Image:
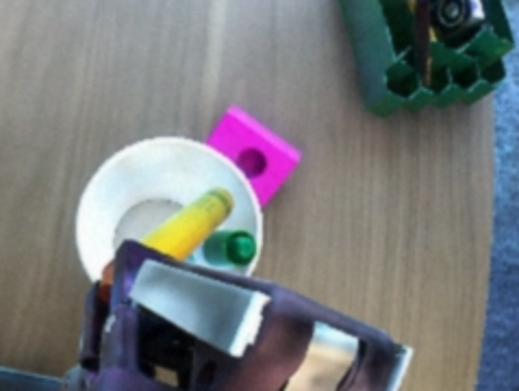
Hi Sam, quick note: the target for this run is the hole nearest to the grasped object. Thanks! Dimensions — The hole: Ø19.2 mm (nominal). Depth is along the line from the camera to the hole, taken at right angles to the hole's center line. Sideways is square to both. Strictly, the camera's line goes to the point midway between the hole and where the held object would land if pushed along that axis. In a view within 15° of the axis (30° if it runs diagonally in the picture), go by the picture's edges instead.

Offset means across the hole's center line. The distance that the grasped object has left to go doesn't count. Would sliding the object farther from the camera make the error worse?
No

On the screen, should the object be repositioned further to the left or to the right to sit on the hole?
It should be repositioned further to the right.

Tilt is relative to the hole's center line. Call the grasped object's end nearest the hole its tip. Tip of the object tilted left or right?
Right

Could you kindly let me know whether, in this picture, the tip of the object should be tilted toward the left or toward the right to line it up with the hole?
The tip should be tilted toward the left.
